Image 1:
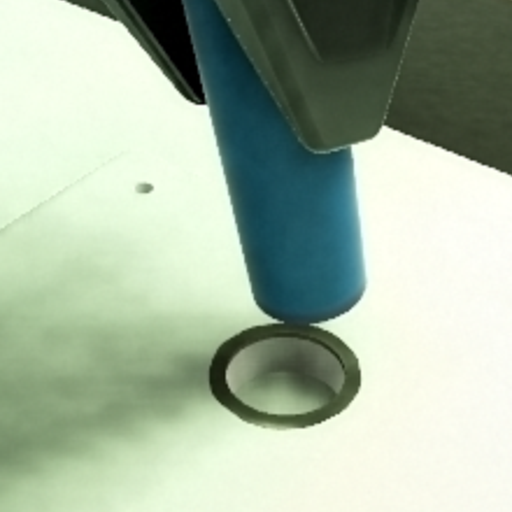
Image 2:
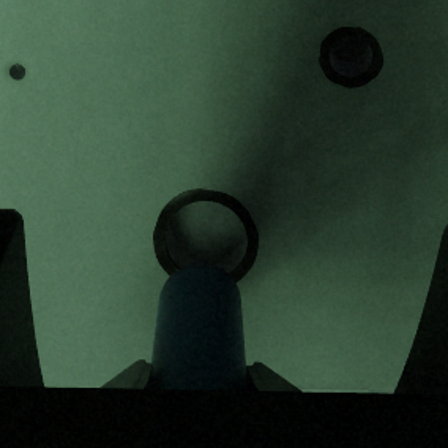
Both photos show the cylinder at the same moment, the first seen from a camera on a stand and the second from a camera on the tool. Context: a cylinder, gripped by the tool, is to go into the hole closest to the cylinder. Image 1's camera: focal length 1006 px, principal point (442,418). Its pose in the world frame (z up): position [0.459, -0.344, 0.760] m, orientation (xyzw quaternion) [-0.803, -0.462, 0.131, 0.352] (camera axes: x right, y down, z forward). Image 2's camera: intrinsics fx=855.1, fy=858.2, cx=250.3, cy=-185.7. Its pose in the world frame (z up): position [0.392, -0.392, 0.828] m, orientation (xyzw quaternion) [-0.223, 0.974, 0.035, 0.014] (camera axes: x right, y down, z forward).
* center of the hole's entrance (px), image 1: (285,372)
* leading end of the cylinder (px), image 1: (310,286)
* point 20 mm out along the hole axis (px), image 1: (286,261)
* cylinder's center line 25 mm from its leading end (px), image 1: (282,131)
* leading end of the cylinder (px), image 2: (199,304)
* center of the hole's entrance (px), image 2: (206,241)
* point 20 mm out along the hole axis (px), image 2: (195,302)
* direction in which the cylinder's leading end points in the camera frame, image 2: [-0.05, 0.07, 1.00]
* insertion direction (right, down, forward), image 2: [0.04, -0.06, 1.00]
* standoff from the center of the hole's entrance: 12.5 mm
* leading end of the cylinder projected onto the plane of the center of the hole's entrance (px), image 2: (206,266)
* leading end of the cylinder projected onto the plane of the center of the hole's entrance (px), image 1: (308,352)

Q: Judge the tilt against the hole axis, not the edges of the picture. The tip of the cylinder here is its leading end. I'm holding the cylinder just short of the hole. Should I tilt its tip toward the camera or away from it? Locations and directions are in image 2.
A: Toward the camera.

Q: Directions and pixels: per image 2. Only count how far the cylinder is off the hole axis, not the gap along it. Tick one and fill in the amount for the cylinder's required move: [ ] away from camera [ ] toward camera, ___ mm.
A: Toward camera, 5.3 mm

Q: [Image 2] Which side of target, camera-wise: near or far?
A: Far.

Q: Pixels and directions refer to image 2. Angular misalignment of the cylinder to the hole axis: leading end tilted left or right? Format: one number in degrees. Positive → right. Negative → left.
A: -4.0

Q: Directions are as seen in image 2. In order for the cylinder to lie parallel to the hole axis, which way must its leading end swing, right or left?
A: right

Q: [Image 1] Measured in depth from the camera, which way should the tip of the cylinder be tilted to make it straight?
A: Toward the camera
